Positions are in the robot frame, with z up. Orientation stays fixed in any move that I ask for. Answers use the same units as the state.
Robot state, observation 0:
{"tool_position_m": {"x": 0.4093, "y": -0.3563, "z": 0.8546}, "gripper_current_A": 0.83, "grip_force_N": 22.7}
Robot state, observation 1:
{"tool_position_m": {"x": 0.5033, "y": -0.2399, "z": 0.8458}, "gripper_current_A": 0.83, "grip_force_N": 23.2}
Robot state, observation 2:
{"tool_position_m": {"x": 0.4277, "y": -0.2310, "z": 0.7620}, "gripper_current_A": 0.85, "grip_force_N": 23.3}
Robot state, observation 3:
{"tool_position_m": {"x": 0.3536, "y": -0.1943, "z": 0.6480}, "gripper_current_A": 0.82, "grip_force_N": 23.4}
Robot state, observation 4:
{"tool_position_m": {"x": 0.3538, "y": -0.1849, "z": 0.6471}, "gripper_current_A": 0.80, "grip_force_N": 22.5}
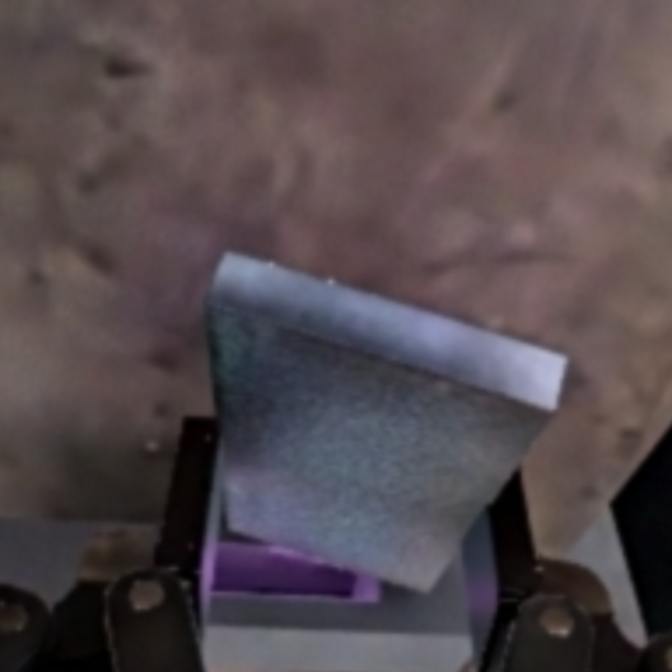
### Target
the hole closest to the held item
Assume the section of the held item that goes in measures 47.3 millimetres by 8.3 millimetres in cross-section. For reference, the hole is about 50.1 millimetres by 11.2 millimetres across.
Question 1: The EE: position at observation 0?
{"x": 0.4093, "y": -0.3563, "z": 0.8546}
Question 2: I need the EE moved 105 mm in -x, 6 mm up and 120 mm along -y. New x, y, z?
{"x": 0.2488, "y": -0.3049, "z": 0.6531}
